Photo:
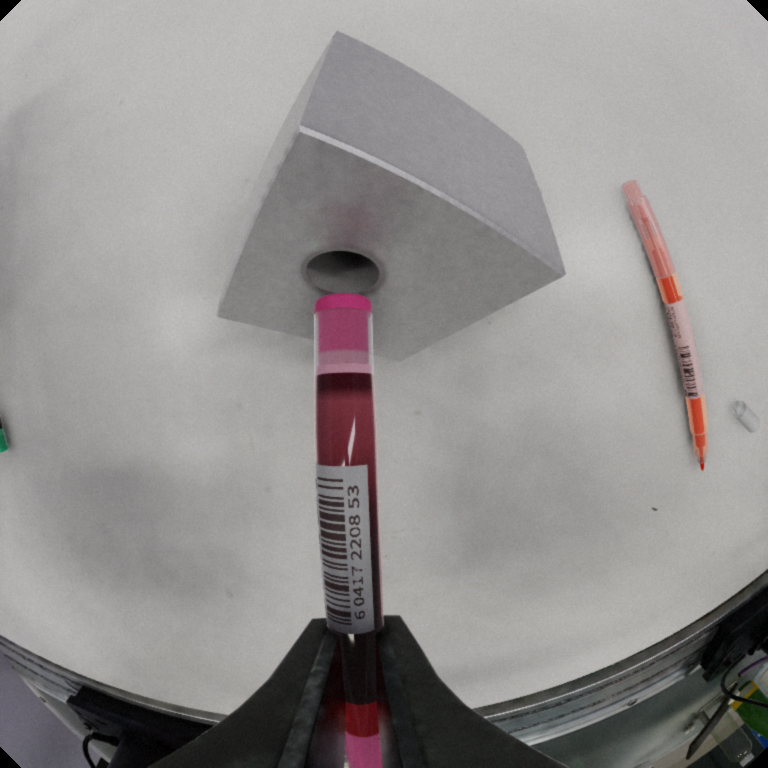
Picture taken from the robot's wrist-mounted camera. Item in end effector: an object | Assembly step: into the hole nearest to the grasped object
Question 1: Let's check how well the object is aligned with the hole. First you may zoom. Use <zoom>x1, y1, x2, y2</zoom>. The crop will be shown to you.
<zoom>120, 150, 480, 510</zoom>
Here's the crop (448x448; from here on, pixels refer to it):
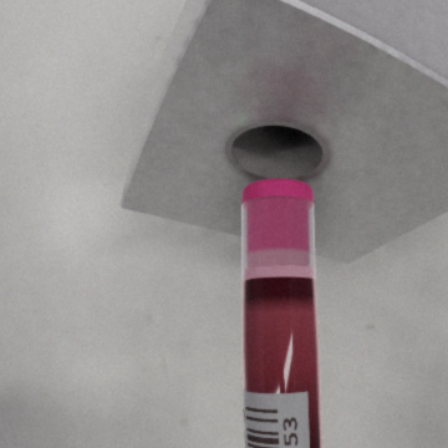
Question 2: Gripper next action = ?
Swing the object's rear end 4° left and 14° towards the camera, pivoting on its leading end. Move the object 4.3 mm towards the camera. Then slide it straight in.
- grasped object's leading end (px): (277, 187)
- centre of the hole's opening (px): (276, 154)
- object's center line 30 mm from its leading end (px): (282, 409)
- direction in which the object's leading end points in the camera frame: [-0.03, -1.00, 0.07]
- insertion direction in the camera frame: [0.01, -0.95, 0.31]
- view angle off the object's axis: 73°
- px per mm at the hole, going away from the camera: 4.3
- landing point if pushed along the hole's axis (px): (278, 172)
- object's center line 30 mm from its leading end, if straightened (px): (265, 413)
